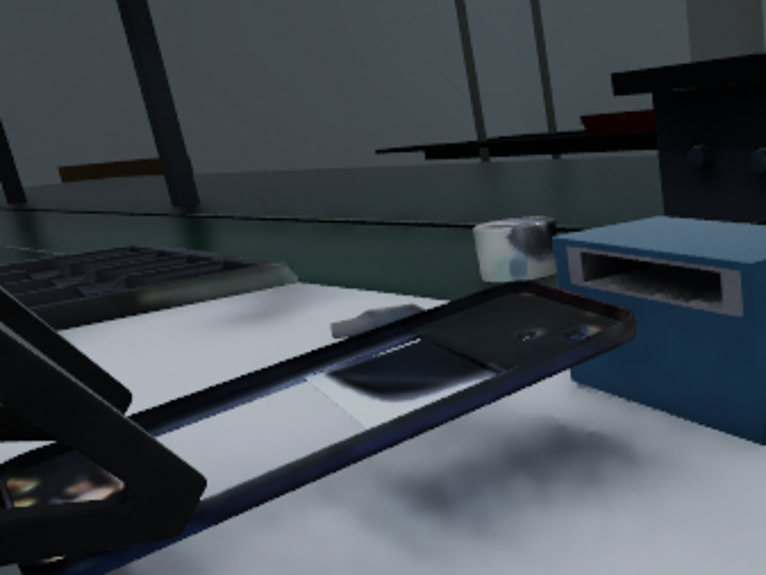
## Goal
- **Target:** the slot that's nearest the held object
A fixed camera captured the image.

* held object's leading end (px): x=579, y=302
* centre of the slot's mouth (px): x=645, y=278
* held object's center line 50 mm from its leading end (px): x=448, y=353
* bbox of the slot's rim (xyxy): [579, 251, 723, 309]
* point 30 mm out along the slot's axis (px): x=576, y=294
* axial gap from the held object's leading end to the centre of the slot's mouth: 29.2 mm
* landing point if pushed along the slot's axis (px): x=645, y=286
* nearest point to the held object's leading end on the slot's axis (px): x=578, y=294

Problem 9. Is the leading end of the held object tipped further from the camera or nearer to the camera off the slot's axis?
nearer

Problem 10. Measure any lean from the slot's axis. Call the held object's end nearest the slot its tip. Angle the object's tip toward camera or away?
away

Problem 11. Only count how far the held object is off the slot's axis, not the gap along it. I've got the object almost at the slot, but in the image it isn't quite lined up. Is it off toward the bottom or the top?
bottom

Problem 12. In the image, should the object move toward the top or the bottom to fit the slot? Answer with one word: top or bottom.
top

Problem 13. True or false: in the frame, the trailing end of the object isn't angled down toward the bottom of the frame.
False

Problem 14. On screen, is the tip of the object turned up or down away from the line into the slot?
up
